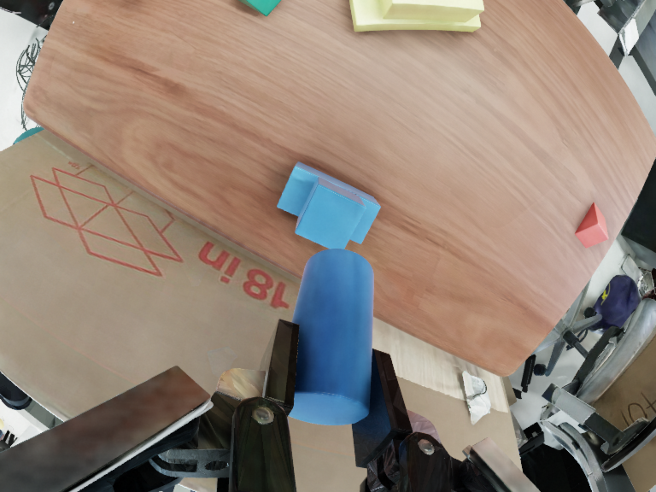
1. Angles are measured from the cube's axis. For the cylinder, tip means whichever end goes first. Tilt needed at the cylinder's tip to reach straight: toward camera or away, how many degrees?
Away, 18°
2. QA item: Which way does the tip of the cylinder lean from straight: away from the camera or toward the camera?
The tip leans 18° toward the camera.
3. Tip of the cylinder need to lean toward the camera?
No
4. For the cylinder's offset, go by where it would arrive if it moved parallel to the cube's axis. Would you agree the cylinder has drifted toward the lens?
No
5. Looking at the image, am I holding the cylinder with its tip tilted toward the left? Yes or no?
No
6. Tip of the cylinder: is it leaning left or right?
Right.
